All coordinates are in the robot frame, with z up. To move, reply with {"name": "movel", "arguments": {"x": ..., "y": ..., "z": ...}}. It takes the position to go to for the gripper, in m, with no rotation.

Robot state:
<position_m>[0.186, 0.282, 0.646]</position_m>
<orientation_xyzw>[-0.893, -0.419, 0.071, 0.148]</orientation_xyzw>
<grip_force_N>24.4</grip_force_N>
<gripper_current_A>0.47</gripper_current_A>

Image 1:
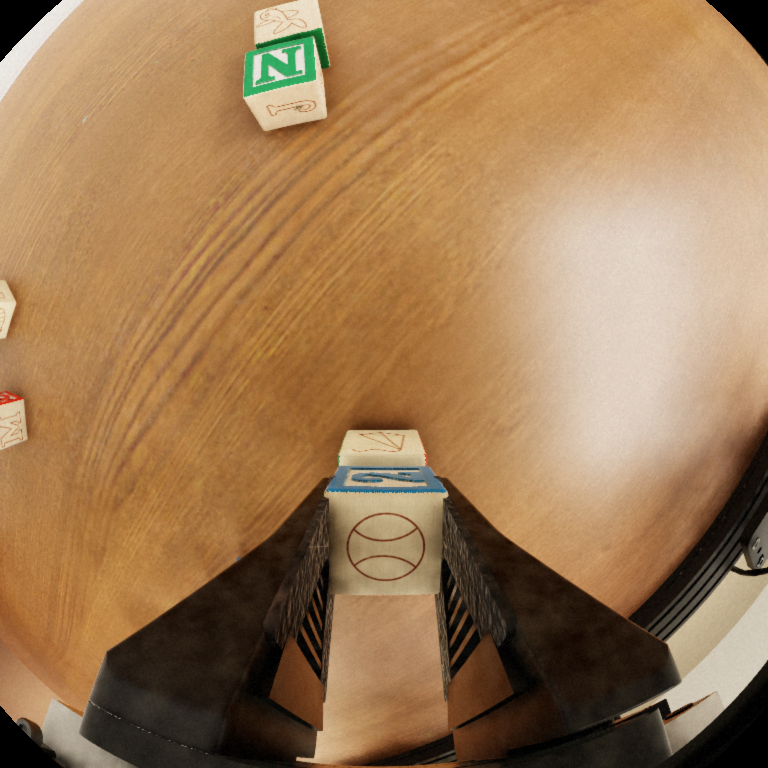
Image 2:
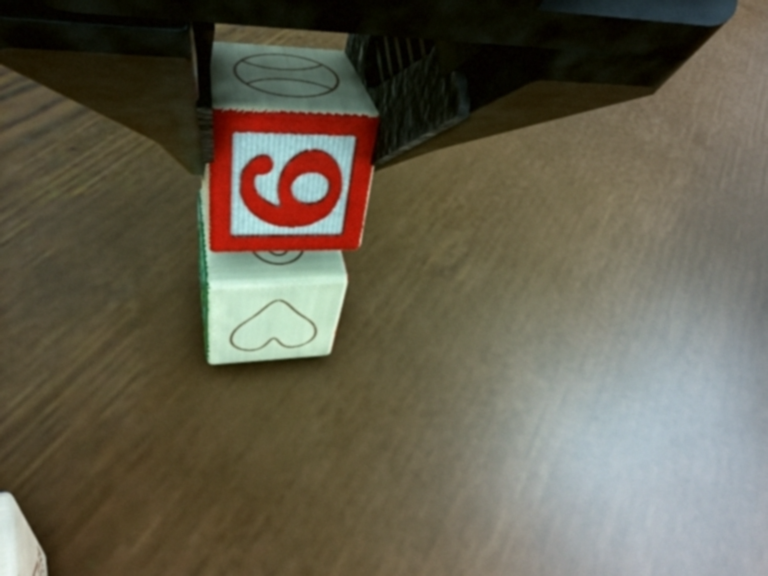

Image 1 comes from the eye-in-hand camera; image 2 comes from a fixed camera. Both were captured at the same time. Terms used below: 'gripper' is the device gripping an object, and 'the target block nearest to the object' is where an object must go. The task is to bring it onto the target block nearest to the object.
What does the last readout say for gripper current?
0.47 A
